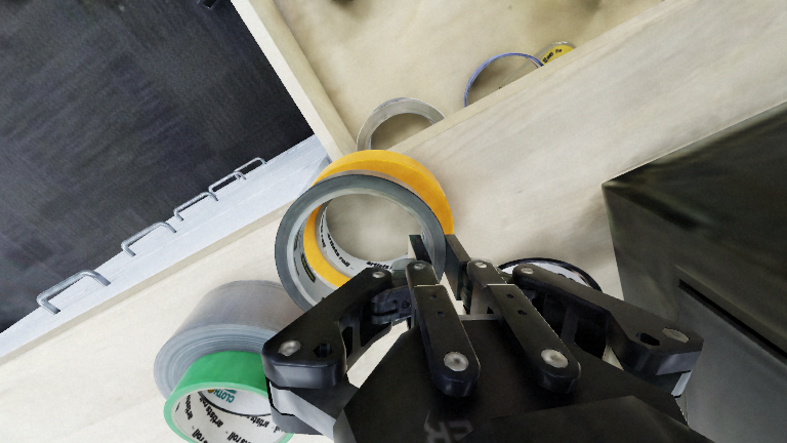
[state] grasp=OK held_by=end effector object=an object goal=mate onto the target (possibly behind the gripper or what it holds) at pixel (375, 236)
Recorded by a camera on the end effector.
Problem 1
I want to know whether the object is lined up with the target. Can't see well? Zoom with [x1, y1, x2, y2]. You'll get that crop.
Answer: [250, 70, 560, 380]
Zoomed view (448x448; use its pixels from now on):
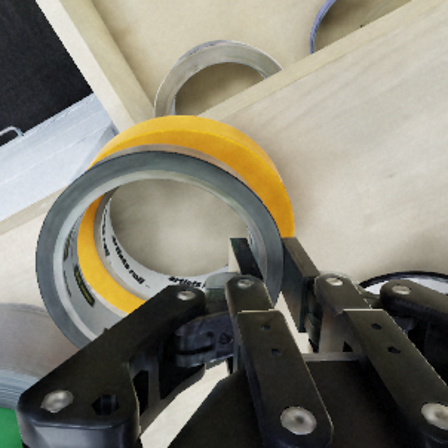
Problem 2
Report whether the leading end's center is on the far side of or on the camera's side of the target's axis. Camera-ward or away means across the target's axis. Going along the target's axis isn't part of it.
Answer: Camera's side
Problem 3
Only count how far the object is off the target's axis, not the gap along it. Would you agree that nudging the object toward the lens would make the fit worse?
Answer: Yes
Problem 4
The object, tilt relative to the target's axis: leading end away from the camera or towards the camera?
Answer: Away
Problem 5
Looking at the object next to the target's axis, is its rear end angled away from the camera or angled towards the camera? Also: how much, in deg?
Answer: 10° towards
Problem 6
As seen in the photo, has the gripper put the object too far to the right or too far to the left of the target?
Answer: It has put it too far to the left.
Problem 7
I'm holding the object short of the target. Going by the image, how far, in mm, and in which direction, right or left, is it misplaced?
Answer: 7 mm, left
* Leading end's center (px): [164, 251]
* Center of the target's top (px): [181, 239]
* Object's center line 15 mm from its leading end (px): [162, 265]
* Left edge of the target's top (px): [66, 230]
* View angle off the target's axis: 30°
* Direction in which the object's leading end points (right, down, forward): [-0.06, -0.29, 0.95]
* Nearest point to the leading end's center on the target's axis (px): [180, 256]
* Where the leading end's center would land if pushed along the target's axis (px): [166, 235]
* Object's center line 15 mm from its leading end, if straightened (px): [162, 271]
